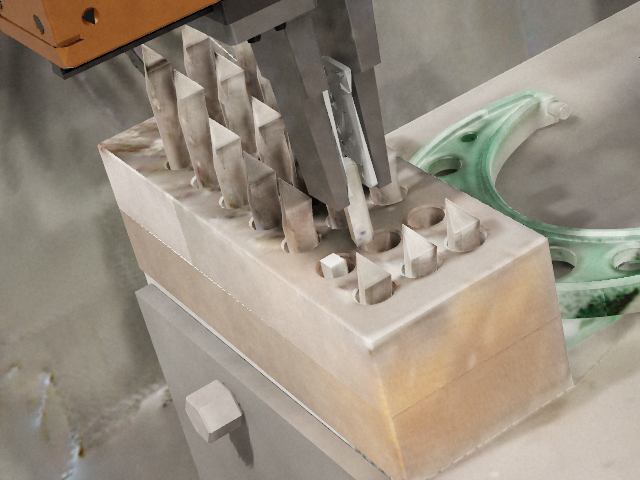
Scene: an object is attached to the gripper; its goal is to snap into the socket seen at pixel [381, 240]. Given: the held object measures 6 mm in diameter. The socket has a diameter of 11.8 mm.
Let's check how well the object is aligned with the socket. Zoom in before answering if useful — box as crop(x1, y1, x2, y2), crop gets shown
crop(300, 140, 480, 320)
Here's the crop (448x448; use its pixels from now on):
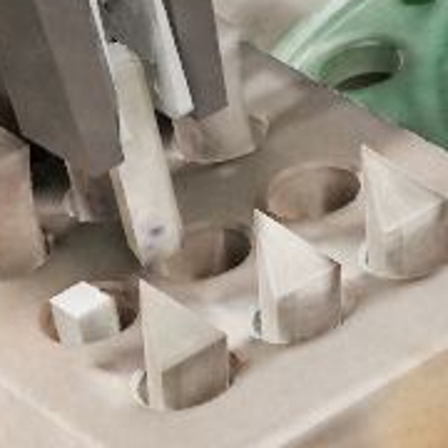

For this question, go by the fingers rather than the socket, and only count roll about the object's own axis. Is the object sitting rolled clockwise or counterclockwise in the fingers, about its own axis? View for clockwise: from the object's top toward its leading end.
Clockwise

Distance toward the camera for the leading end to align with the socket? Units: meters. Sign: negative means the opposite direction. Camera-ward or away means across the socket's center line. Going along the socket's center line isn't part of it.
-0.0032

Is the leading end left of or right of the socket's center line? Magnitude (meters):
Left, 0.0052 m

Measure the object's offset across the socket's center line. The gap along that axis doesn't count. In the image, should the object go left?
No

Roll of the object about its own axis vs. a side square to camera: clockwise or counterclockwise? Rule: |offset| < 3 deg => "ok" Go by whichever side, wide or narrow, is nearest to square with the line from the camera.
Counterclockwise
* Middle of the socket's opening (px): (203, 249)
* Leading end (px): (158, 247)
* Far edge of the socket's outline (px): (197, 224)
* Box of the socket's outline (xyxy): [156, 222, 251, 277]
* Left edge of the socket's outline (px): (155, 261)
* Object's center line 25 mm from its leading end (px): (113, 69)
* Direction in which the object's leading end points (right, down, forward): [0.23, 0.84, 0.50]
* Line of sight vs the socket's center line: 58.0 deg
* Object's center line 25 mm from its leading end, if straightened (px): (115, 71)
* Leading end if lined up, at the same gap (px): (197, 223)
